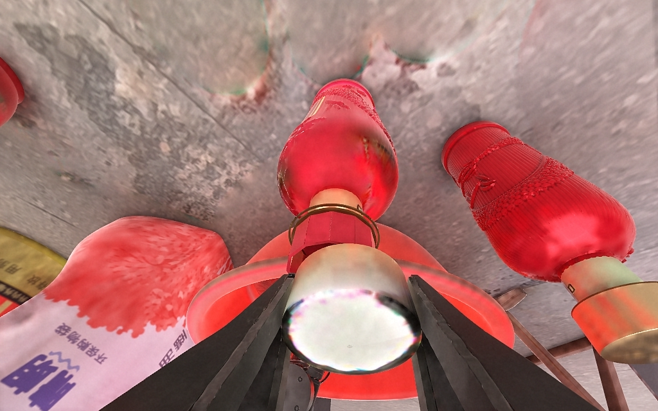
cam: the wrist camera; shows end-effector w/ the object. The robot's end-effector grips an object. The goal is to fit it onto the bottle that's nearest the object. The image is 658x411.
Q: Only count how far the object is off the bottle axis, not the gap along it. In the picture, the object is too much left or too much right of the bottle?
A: Too much right
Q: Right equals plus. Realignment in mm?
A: -8 mm
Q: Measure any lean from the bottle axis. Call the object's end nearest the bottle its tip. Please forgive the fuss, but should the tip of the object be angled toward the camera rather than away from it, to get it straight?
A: Yes
